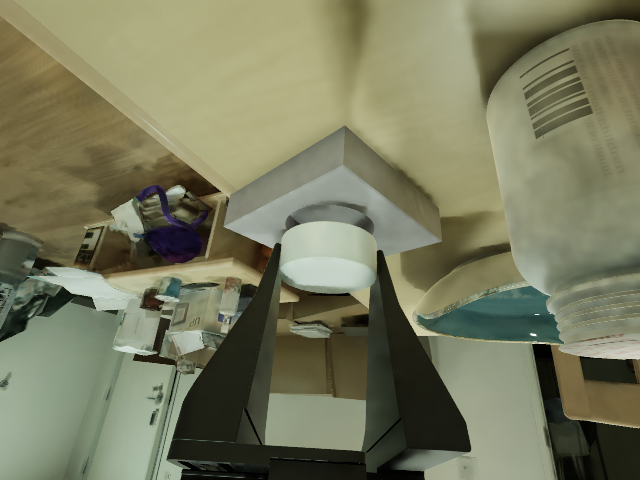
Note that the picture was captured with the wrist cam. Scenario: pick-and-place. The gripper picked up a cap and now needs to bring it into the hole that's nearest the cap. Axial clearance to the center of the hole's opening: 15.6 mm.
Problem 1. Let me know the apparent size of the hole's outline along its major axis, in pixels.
89
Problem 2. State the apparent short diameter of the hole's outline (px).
42
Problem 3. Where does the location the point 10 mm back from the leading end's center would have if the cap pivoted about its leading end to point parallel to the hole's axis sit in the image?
[327, 264]
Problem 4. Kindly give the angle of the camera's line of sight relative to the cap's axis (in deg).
64
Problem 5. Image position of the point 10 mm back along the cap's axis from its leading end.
[327, 264]
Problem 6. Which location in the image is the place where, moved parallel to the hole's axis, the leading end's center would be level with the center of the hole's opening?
[330, 215]
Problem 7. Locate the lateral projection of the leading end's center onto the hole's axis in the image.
[327, 255]
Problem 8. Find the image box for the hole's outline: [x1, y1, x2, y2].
[285, 204, 374, 246]
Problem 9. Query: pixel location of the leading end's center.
[328, 244]
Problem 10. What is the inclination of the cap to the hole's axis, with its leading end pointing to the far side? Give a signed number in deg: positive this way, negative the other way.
+1
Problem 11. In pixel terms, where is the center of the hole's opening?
[329, 228]
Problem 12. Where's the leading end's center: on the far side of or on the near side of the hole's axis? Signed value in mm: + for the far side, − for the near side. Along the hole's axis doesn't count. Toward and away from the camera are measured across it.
-13.3
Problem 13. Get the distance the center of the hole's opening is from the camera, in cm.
18.0 cm
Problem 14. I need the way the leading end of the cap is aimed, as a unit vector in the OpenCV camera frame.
[0.06, -0.89, 0.45]
